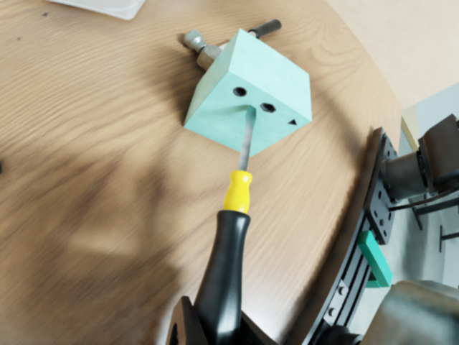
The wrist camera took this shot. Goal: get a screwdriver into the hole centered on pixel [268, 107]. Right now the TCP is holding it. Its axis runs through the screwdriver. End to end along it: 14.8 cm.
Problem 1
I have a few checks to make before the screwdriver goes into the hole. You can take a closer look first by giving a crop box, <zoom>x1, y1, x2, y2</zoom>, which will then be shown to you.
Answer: <zoom>190, 90, 290, 190</zoom>
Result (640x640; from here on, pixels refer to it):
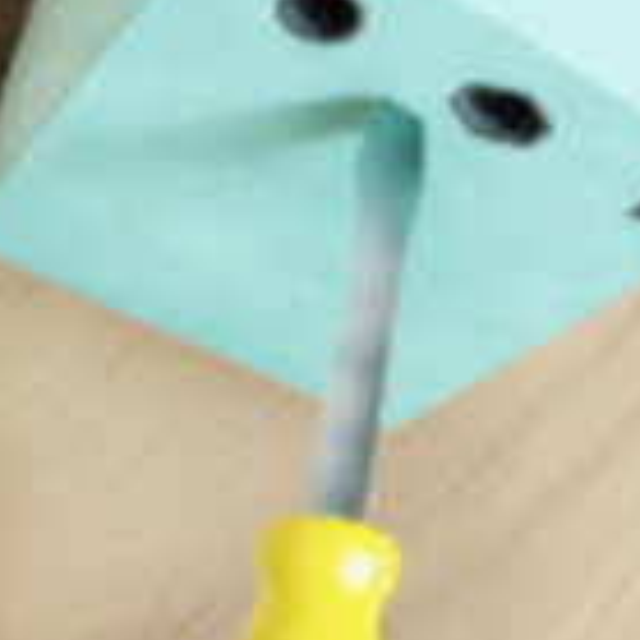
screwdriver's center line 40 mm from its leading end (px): [338, 476]
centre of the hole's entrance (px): [501, 115]
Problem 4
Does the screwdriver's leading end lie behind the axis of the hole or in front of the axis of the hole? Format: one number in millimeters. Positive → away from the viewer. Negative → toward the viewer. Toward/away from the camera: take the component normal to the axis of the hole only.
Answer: -0.4
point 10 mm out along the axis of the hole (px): [494, 193]
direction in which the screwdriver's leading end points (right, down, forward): [0.18, -0.92, 0.35]
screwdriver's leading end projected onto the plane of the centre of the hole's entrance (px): [402, 100]
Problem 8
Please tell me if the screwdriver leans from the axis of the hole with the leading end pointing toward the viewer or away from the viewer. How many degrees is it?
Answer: toward, 4°
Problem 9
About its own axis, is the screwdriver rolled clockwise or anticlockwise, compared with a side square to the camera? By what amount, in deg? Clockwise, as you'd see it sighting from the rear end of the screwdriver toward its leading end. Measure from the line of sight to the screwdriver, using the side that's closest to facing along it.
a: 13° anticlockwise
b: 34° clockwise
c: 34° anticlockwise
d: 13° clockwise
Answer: b
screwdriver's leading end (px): [401, 109]
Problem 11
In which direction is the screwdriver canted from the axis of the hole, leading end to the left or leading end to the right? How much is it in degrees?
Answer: right, 1°
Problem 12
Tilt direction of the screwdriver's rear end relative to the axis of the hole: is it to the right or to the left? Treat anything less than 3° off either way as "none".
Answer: none
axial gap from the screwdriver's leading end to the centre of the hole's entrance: 1.2 mm
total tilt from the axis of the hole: 4°
